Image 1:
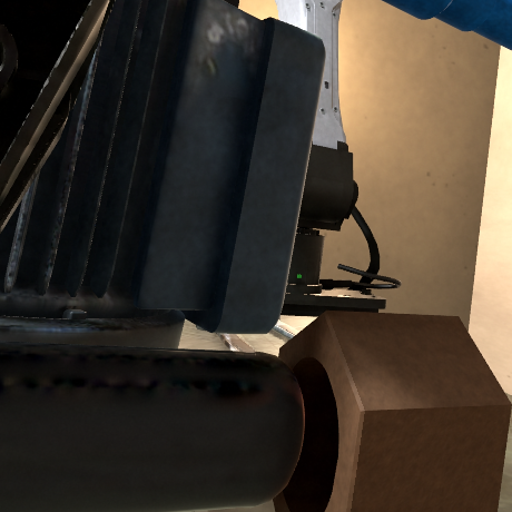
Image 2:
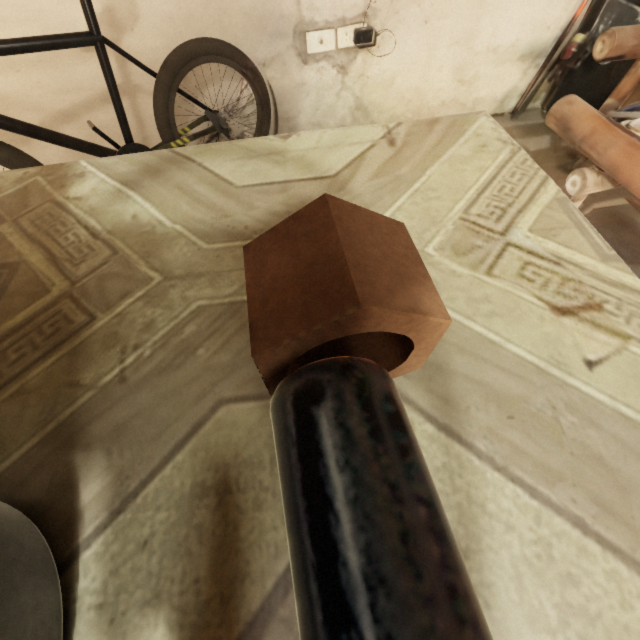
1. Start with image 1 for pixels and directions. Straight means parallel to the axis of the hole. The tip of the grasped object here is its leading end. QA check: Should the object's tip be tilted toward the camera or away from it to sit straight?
The tip should be tilted 2° toward the camera.

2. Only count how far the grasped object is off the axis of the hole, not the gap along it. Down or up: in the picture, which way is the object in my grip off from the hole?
up

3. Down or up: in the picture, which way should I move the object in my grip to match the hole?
down

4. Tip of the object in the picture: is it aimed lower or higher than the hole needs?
lower

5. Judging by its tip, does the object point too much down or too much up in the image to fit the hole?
down

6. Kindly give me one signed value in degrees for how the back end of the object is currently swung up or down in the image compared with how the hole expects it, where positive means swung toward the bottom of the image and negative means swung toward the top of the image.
-2°

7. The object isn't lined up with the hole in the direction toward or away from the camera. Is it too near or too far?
Too far

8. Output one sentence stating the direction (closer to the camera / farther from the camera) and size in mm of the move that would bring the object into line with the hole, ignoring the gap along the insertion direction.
Move it 5.8 mm closer to the camera.
